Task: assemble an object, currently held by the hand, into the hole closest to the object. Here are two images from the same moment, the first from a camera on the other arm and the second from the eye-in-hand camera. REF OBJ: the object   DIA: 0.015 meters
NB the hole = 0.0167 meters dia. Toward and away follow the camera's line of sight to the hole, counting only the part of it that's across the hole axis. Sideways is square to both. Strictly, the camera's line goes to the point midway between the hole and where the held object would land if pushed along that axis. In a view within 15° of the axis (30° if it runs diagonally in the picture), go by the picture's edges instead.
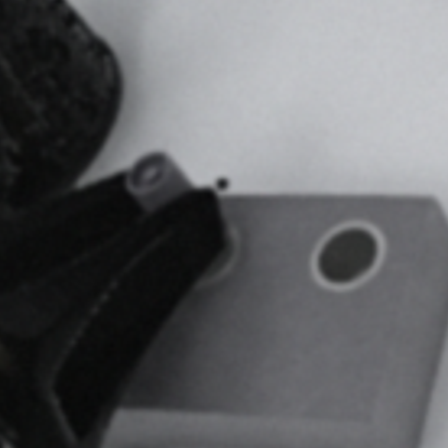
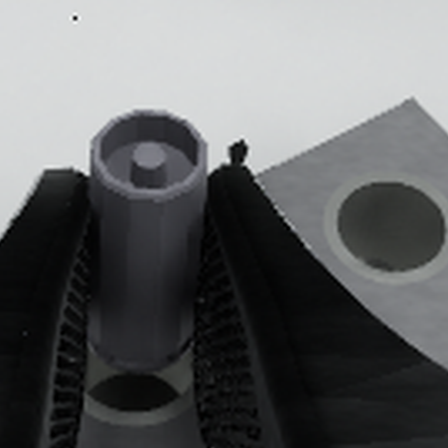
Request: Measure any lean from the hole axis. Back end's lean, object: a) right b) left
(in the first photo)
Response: a
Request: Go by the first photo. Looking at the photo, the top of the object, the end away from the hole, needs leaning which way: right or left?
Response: left
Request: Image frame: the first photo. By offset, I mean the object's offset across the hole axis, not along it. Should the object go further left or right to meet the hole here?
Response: left
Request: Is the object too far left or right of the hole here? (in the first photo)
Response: right
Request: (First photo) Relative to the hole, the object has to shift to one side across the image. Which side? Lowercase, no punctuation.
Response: left
